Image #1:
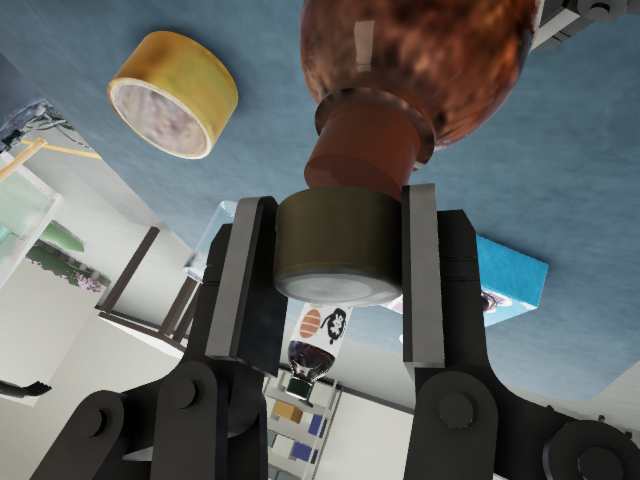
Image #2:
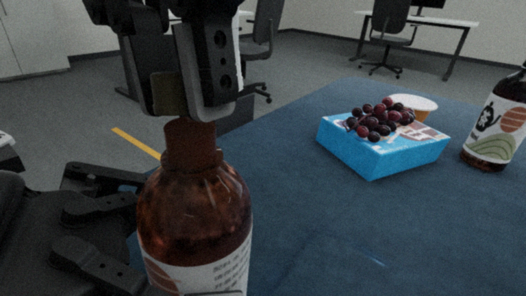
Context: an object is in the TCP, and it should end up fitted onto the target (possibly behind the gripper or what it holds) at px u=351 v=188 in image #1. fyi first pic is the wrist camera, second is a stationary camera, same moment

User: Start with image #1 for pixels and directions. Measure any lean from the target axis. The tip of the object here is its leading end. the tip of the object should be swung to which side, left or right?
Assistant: right
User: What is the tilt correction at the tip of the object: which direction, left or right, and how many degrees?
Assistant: Right, 17°
